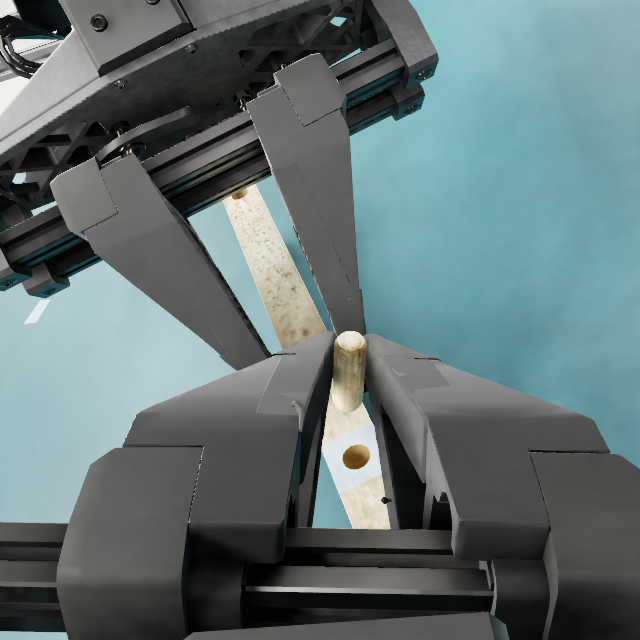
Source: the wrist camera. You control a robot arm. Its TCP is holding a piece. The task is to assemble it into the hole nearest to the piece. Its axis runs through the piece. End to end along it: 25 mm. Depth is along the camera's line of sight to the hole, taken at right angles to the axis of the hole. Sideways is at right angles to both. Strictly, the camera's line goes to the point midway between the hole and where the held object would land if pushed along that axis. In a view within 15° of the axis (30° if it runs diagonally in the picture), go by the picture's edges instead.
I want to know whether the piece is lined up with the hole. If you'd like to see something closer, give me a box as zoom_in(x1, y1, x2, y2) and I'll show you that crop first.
zoom_in(260, 290, 460, 490)
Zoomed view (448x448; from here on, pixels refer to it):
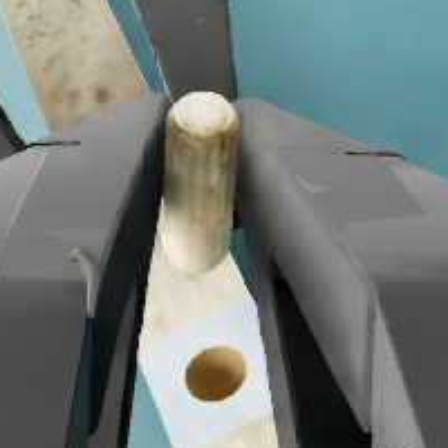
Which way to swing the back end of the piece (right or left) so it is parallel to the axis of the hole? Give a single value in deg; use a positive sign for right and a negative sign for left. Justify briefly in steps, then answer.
Leading end at (195, 252)
20 mm back along its center line: (202, 142)
If it were straight, that would be at (141, 144)
The difference has a component of 54.6 px right
At about 9.1 px/mm, that's 54.6 / 9.1 = 6.0 mm
Its back end leans asin(6.0 / 20) = 17° that way, so its leading end points left
So: -17
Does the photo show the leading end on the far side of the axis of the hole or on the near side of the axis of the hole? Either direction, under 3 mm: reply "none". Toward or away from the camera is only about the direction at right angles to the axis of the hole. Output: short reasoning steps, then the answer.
Leading end at (195, 252), hole at (215, 373)
Gap along the axis ≈ 15.0 mm
Pushed straight in, it lands at (231, 322)
Its miss has a component of 37.8 px to the far side
Scale that way ≈ 6.51 px/mm
Offset = 37.8 / 6.51 = 5.8 mm
So: Far side
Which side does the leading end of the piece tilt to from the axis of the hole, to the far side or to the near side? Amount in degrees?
Far side, 9°
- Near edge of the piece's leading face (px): (207, 277)
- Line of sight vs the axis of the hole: 37°
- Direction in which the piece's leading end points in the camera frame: [-0.01, 0.69, 0.73]
